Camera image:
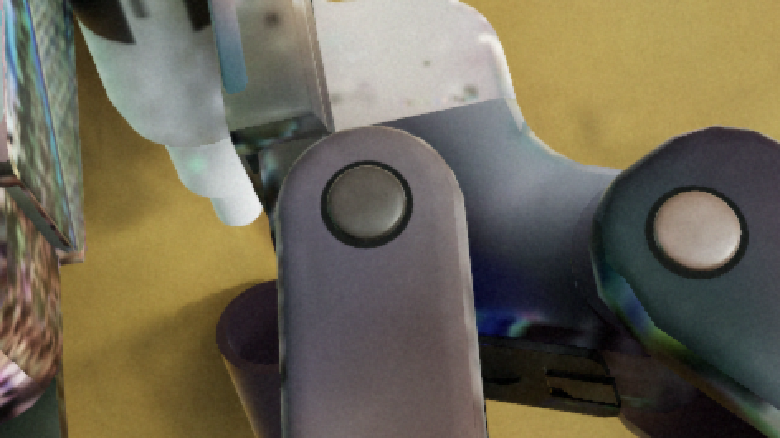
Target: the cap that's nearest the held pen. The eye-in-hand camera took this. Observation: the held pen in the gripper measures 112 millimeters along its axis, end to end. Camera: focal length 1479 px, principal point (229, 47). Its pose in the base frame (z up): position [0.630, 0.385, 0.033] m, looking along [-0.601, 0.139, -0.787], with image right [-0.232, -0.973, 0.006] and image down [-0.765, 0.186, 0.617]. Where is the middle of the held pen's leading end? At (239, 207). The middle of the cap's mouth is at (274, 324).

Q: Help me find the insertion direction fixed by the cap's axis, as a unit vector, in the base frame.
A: [-1.00, 0.00, 0.00]
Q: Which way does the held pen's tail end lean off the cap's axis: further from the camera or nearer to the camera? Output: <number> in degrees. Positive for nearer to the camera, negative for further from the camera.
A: 9
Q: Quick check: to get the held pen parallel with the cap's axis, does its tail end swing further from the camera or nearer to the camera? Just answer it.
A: further
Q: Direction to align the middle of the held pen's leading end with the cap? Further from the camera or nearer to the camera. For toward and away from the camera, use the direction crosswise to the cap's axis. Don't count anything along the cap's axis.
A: further
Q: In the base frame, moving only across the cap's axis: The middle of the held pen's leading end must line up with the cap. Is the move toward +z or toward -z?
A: -z
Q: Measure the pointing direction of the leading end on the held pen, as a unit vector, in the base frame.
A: [-0.99, 0.03, -0.15]
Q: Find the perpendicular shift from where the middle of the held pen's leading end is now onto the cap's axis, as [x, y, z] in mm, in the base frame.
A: [0.0, 1.1, -3.5]
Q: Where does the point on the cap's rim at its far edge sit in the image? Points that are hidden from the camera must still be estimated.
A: (263, 290)
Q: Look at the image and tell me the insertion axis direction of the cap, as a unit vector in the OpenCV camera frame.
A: [0.23, 0.77, 0.60]
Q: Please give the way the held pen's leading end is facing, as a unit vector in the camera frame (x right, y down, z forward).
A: [0.20, 0.67, 0.72]
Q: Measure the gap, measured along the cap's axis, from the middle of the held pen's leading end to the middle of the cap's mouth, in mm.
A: 23.1 mm
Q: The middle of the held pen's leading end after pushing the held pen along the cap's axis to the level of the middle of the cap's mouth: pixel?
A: (284, 346)
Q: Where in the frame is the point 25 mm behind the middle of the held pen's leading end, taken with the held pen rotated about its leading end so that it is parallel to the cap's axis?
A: (180, 27)
